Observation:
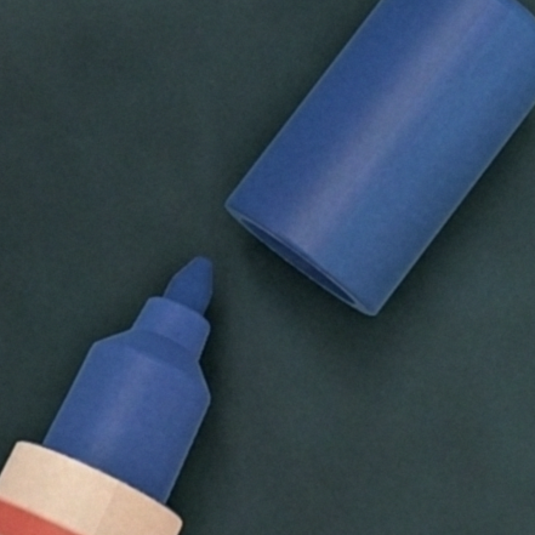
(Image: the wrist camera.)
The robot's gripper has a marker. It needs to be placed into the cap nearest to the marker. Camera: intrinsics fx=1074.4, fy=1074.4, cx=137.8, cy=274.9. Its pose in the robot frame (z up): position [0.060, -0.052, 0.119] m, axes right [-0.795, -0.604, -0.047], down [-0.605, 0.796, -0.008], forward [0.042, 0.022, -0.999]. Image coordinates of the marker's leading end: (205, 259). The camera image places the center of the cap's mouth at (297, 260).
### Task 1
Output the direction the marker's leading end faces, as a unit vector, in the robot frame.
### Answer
[0.19, -0.93, -0.31]
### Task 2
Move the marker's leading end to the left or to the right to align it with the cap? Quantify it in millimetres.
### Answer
right, 8 mm
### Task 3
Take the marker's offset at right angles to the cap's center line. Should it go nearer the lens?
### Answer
Yes
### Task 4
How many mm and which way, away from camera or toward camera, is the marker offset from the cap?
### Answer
3 mm away from the camera.
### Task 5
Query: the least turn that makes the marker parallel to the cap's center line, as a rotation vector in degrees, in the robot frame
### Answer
[-18, 0, -11]
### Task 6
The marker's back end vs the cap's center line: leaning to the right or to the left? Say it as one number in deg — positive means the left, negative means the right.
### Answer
-12
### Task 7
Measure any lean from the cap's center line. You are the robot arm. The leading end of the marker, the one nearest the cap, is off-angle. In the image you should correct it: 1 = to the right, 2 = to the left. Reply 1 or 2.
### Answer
1
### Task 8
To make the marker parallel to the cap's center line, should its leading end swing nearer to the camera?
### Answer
yes
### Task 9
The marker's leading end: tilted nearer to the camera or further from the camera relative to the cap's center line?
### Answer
further
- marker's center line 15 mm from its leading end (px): (145, 385)
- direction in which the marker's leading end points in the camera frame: [0.42, -0.86, 0.29]
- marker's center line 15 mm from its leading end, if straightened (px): (118, 372)
